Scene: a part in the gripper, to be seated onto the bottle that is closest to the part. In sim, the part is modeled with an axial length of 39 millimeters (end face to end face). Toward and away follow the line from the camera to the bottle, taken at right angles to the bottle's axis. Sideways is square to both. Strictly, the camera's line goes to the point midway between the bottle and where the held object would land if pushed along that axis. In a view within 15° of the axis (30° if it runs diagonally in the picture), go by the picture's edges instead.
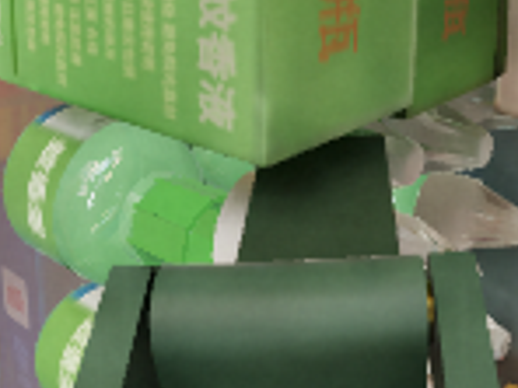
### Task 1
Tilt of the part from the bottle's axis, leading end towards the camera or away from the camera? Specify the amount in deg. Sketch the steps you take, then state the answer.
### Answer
If it were straight, the part would be seen about 53° from end-on
It's seen about 63° from end-on
Its back end leans 63 - 53 = 10° away from the camera, so its leading end points towards the camera
So: Towards, 10°
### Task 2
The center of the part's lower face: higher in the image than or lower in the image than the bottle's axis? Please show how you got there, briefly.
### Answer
Leading end at [246, 234], bottle at [216, 242]
Gap along the axis ≈ 6.4 mm
Pushed straight on, it lands at [223, 225]
Its miss has a component of 18.4 px up in the image
Scale that way ≈ 4.75 px/mm
Offset = 18.4 / 4.75 = 3.9 mm
So: Higher
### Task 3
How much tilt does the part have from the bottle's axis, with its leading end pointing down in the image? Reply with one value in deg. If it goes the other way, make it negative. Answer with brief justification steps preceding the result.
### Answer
Leading end at [246, 234]
10 mm back along its center line: [290, 243]
If it were straight, that would be at [284, 249]
The difference has a component of 7.7 px up in the image
At about 5.04 px/mm, that's 7.7 / 5.04 = 1.5 mm
Its back end leans asin(1.5 / 10) = 9° that way, so its leading end points down in the image
So: +9
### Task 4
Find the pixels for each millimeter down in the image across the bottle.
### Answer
4.7
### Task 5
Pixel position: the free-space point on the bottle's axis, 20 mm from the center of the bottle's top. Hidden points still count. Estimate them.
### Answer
[292, 273]
